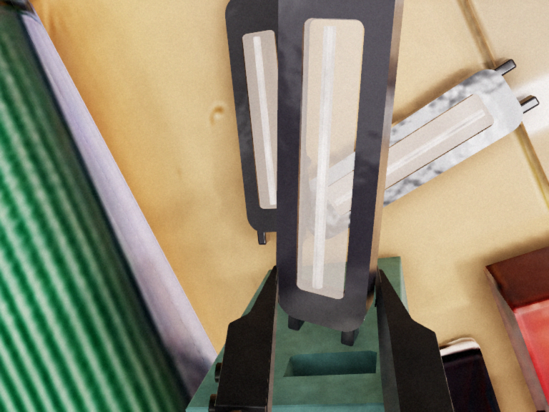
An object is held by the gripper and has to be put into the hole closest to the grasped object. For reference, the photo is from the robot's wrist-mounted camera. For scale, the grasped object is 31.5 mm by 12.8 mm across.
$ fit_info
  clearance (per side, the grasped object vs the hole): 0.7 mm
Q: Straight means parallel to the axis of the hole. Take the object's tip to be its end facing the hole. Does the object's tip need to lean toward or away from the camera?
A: It needs to lean toward the camera.

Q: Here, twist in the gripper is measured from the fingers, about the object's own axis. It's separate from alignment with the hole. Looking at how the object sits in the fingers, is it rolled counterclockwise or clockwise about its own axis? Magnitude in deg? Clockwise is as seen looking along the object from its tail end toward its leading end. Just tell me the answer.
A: Clockwise, 21°

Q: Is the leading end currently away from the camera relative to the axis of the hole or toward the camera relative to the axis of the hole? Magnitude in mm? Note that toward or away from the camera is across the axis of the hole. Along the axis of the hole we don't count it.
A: Toward, 0.3 mm

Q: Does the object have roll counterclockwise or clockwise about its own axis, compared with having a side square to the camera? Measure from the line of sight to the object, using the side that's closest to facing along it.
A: Clockwise

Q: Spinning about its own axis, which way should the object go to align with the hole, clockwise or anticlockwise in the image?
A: It should go anticlockwise.

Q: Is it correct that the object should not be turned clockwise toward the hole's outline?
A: Yes

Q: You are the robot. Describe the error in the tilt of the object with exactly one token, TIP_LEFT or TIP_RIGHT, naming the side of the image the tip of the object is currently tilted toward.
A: TIP_LEFT

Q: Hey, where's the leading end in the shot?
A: (323, 331)

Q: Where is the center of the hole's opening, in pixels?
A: (330, 363)

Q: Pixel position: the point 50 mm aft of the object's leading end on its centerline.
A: (330, 202)

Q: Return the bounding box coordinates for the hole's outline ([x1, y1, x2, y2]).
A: [283, 350, 377, 377]

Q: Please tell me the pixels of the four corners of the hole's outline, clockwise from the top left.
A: (291, 354), (377, 350), (375, 373), (283, 377)

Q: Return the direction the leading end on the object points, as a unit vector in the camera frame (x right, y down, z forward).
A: [-0.01, 0.92, 0.40]

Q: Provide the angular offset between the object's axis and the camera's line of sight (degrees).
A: 52°

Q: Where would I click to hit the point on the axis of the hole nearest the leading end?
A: (324, 330)

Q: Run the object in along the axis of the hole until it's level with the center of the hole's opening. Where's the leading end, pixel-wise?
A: (329, 364)
